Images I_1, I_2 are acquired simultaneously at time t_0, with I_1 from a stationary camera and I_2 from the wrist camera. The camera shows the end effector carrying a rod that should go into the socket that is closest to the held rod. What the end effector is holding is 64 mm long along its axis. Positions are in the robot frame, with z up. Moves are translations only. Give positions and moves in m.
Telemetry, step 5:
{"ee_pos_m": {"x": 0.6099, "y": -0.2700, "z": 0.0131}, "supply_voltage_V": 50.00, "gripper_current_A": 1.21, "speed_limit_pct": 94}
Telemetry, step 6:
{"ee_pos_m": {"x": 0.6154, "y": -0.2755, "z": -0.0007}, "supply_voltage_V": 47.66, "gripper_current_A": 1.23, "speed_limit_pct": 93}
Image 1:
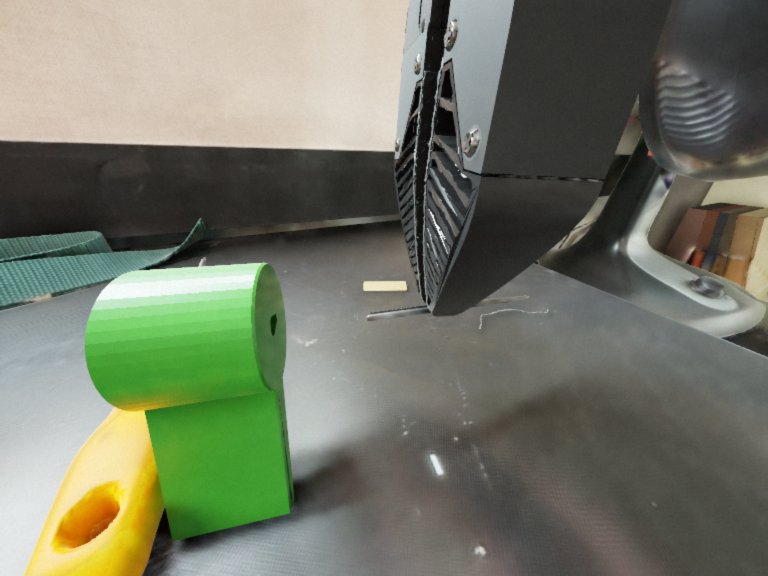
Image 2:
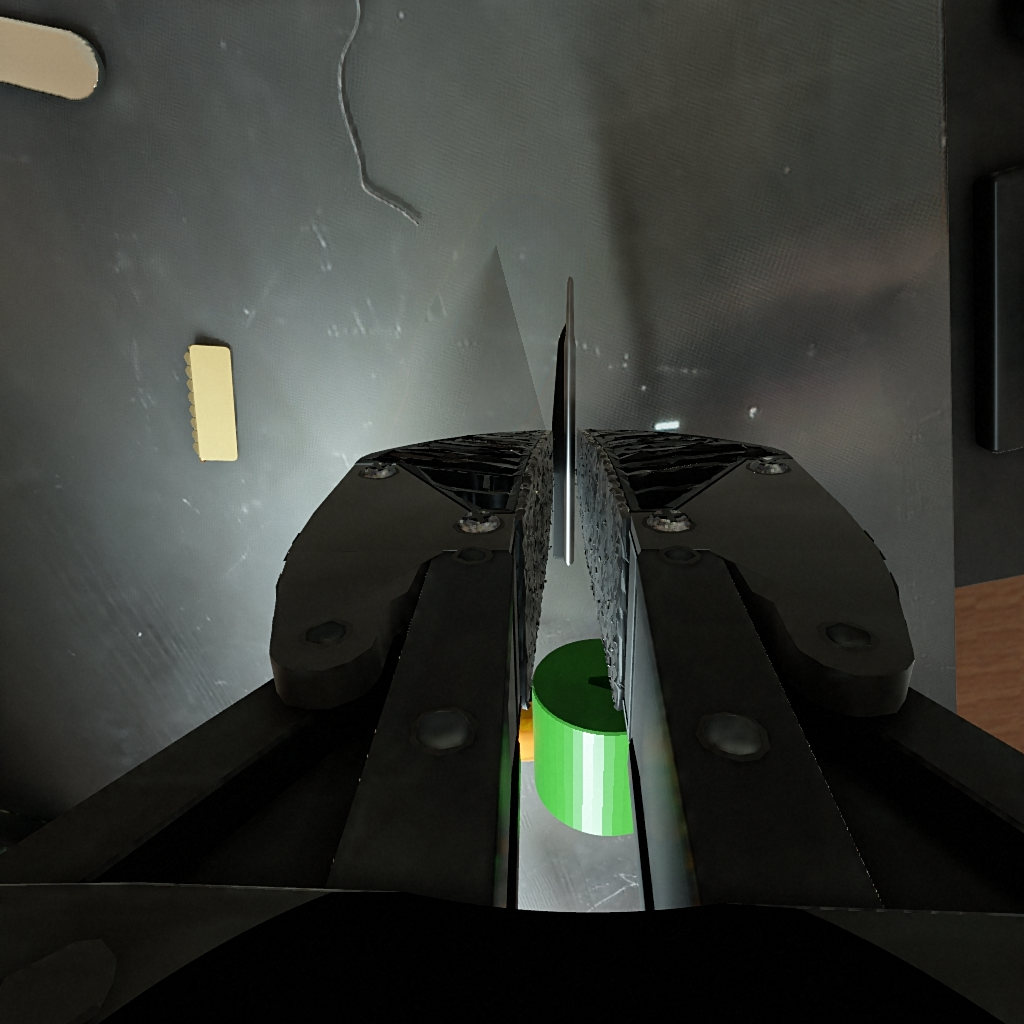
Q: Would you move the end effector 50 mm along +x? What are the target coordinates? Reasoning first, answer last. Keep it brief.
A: Now at {"x": 0.6154, "y": -0.2755, "z": -0.0007}
Move by {"x": 0.0500, "y": 0.0000, "z": 0.0000}
x: 0.6154 + 0.0500 = 0.6654
y: -0.2755 + 0.0000 = -0.2755
z: -0.0007 + 0.0000 = -0.0007
Final answer: {"x": 0.6654, "y": -0.2755, "z": -0.0007}
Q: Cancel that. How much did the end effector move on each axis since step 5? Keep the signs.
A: {"x": 0.0055, "y": -0.0055, "z": -0.0138}
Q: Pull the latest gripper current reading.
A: 1.23 A
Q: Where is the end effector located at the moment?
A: {"x": 0.6154, "y": -0.2755, "z": -0.0007}
